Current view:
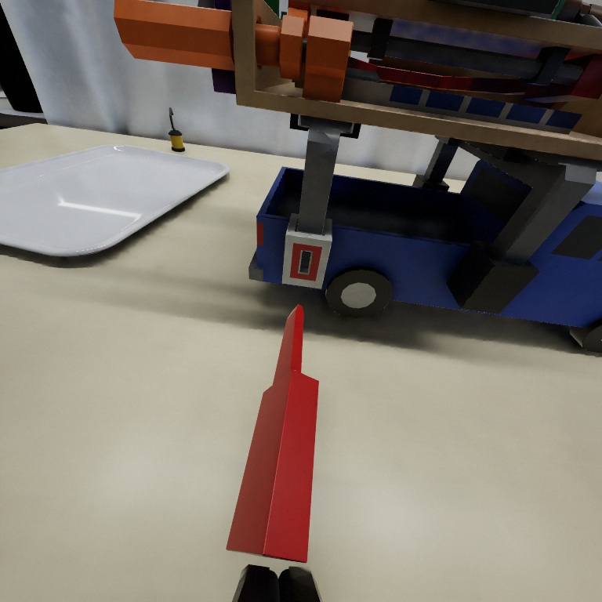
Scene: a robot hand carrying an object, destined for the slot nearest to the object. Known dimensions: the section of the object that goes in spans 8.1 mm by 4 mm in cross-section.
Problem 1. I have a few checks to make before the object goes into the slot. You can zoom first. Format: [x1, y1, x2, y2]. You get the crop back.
[220, 240, 370, 390]
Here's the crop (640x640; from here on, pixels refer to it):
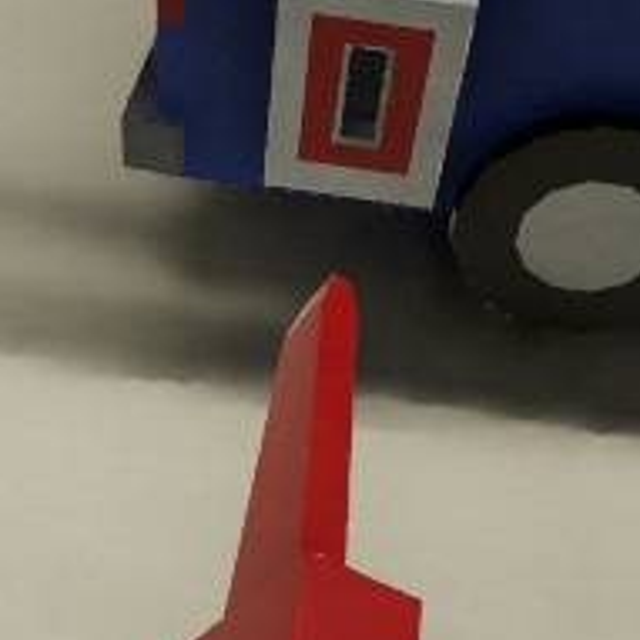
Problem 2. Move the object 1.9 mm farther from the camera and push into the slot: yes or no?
No. That move goes the wrong way. Turn the object 26° counterclockwise, as seen from its tail end. Shift the object 1.9 mm closer to the camera. Then guide it straight in.
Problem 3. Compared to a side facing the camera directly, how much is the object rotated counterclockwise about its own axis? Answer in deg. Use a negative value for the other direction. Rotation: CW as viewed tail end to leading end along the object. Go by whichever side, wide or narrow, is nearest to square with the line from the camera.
-24
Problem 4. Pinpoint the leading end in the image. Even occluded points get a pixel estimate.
(327, 293)
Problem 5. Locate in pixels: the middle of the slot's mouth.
(363, 98)
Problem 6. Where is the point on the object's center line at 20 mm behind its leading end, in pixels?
(297, 458)
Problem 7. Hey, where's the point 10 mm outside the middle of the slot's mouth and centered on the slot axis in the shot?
(354, 148)
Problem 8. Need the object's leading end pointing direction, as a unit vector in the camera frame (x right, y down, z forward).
[0.11, -0.67, 0.73]
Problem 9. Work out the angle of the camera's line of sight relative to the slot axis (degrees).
34
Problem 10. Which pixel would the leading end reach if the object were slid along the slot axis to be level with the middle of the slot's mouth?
(358, 111)
